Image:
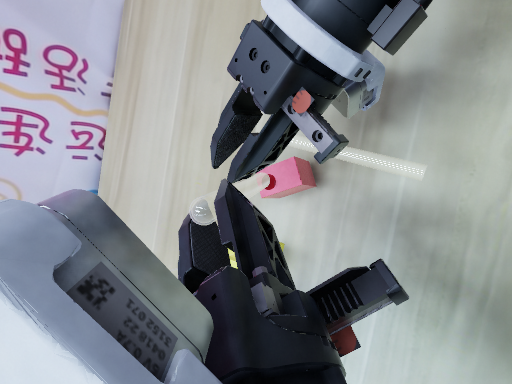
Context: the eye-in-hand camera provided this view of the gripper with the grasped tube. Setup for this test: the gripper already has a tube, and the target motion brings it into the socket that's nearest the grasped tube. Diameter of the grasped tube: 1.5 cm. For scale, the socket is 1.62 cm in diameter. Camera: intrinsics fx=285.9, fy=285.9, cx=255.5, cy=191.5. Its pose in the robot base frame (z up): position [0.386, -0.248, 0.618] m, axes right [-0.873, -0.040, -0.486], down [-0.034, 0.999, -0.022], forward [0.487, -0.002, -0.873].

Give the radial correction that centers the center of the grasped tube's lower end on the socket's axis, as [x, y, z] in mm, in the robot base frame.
[2.3, 0.7, 0.0]
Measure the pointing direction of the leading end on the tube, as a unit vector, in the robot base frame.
[0.29, -0.15, -0.94]
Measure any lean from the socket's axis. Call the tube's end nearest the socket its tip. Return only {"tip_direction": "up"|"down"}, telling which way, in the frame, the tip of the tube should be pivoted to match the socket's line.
{"tip_direction": "down"}
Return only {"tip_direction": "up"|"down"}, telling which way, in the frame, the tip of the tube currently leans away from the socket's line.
{"tip_direction": "up"}
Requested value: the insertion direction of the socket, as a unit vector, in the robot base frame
[0.00, 0.00, -1.00]
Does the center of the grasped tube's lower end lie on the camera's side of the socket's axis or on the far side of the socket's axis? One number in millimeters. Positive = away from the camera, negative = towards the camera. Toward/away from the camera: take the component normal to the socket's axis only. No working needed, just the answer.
-2.2
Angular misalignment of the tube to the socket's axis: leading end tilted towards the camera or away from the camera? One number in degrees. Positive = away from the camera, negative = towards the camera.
18
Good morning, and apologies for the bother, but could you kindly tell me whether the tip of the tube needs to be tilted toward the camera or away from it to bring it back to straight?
Toward
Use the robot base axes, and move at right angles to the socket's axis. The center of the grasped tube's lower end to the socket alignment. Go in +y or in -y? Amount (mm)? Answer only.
+y, 0.7 mm
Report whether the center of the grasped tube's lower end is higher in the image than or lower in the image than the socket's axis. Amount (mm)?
Higher, 0.9 mm
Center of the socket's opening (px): [268, 182]
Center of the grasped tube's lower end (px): [262, 180]
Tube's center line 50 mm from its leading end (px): [250, 186]
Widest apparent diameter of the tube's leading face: 16 px
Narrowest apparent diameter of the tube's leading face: 15 px
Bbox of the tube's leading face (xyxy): [254, 172, 270, 188]
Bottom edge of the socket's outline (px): [267, 190]
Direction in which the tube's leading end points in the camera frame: [0.21, -0.14, 0.97]
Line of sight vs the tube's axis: 12°
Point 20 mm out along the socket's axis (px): [259, 180]
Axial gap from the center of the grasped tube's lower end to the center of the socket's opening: 18.2 mm
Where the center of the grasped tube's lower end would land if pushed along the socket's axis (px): [270, 181]
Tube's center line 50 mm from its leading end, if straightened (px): [233, 176]
